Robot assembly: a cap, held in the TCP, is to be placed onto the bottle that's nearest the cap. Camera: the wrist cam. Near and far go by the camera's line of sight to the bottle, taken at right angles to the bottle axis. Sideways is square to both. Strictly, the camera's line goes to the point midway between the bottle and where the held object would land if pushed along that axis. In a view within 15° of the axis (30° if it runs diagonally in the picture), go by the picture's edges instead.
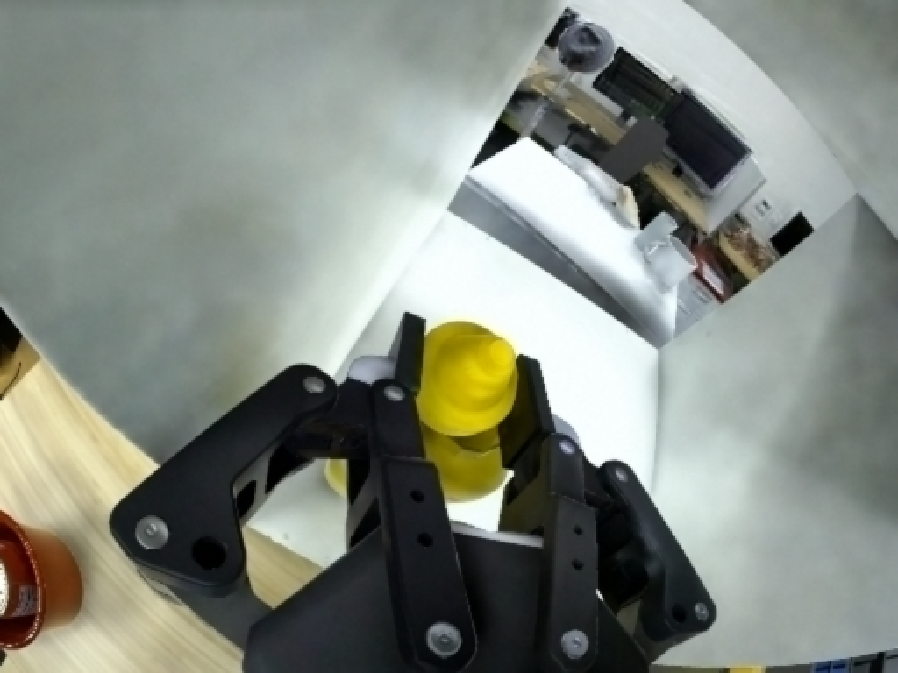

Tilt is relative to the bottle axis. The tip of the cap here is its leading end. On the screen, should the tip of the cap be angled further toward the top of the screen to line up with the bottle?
No

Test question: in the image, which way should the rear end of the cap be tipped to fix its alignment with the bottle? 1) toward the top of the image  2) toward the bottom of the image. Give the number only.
1

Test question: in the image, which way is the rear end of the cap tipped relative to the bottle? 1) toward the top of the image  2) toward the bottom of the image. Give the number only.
2

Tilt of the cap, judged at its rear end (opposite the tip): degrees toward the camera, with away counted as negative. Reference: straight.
9°

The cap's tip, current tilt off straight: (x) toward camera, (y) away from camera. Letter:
y

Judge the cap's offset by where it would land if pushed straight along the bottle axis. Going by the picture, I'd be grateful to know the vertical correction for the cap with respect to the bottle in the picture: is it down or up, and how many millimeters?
Down, 13.0 mm

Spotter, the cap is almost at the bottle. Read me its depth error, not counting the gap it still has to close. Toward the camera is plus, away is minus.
+5.7 mm

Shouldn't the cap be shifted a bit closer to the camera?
No
